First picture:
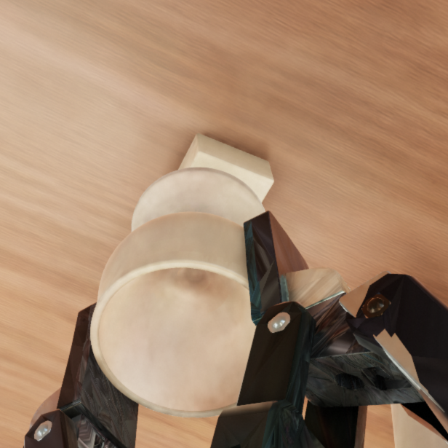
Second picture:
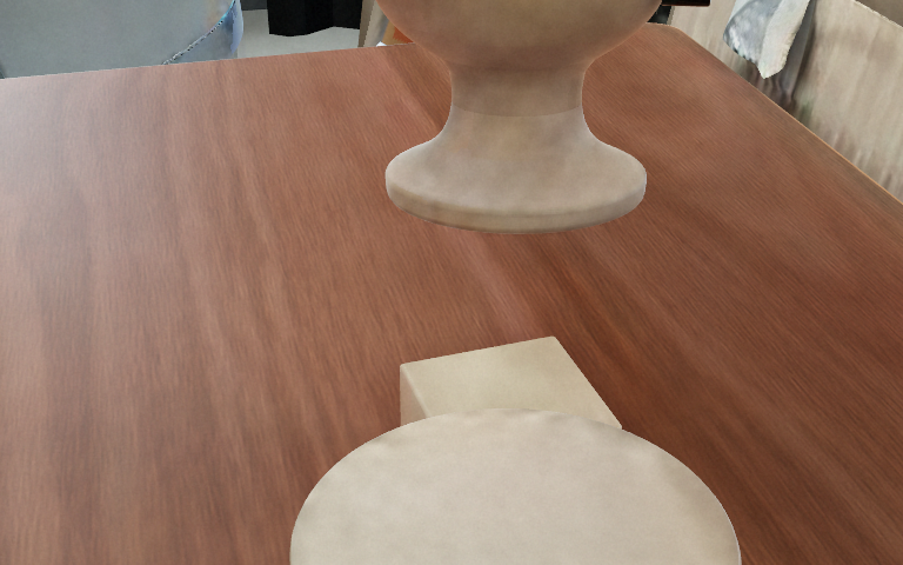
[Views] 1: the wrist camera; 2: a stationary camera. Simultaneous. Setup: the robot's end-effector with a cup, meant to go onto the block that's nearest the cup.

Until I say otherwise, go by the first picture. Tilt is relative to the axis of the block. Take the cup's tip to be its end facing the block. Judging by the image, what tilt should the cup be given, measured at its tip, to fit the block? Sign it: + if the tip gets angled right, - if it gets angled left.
-5°
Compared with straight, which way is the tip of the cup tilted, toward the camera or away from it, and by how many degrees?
Away from the camera, 5°
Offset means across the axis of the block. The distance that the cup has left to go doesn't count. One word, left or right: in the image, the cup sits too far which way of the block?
left
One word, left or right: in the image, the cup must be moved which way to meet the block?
right
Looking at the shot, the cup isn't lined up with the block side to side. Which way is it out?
Left
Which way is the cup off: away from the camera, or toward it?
toward
